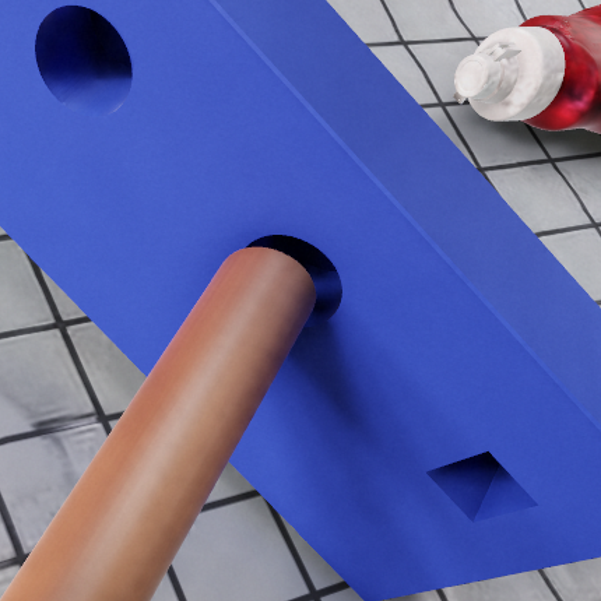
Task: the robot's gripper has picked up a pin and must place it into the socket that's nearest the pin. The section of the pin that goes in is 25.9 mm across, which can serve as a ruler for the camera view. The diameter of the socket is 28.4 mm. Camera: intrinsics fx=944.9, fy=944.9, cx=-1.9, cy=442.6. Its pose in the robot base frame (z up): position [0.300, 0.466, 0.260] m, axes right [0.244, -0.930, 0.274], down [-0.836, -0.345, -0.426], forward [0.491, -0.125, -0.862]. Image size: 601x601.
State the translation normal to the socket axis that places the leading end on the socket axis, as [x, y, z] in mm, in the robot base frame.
[-1.3, -3.2, 2.8]

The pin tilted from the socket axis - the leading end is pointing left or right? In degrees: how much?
4° left

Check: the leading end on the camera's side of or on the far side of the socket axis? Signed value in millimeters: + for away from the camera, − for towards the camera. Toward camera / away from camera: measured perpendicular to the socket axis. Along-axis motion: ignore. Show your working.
Leading end at [267, 285], socket at [287, 282]
Gap along the axis ≈ 2.4 mm
Pushed straight in, it lands at [271, 280]
Its miss has a component of 7.5 px away from the camera
Scale that way ≈ 2.99 px/mm
Offset = 7.5 / 2.99 = 2.5 mm
Answer: 2.5

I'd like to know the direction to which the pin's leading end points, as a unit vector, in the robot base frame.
[0.95, -0.30, 0.00]

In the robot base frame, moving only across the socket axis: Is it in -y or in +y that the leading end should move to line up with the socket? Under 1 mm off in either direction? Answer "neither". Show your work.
Move right ≈ 3.6 mm, along [-0.37, -0.93, 0.08]
Move away from the camera ≈ -2.5 mm, along [-0.03, -0.08, -1.00]
y: 3.6 × -0.93 + -2.5 × -0.08 = -3.1 mm
Answer: -y
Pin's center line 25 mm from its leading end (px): [230, 347]
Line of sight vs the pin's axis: 43°
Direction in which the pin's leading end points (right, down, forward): [0.51, -0.69, 0.51]
